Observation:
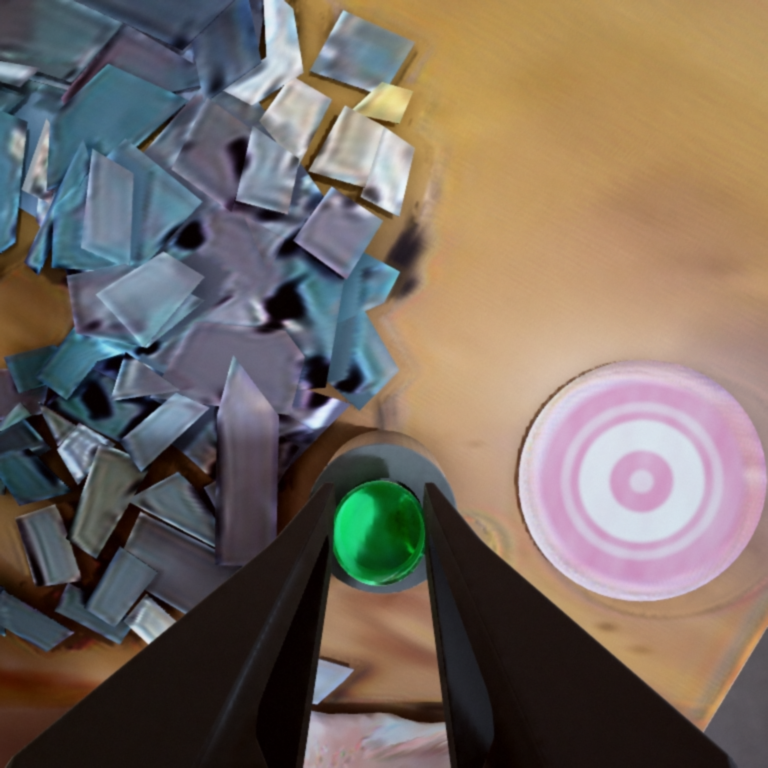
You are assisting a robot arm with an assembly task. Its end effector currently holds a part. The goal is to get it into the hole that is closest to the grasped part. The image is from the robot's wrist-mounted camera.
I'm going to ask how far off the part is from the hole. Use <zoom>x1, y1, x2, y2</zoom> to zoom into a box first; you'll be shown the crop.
<zoom>300, 450, 480, 630</zoom>
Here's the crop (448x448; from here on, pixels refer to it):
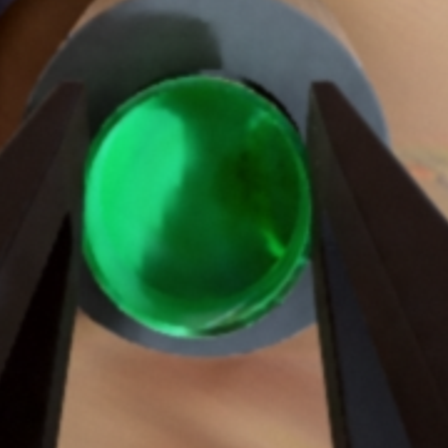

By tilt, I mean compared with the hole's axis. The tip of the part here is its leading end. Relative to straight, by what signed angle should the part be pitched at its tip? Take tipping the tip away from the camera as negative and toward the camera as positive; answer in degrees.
+15°

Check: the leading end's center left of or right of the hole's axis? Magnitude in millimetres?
0.2 mm left

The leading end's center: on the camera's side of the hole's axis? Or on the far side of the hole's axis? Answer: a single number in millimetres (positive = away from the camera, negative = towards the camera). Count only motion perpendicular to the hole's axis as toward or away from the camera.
-2.5

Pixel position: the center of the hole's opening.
[202, 173]

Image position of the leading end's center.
[200, 188]

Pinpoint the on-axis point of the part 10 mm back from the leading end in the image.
[197, 202]

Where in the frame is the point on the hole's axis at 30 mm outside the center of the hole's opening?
[194, 286]

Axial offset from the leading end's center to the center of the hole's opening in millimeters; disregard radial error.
10.7 mm

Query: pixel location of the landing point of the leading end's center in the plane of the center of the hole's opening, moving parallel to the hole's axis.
[202, 156]

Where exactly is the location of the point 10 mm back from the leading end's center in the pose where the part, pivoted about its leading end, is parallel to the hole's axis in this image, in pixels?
[197, 224]
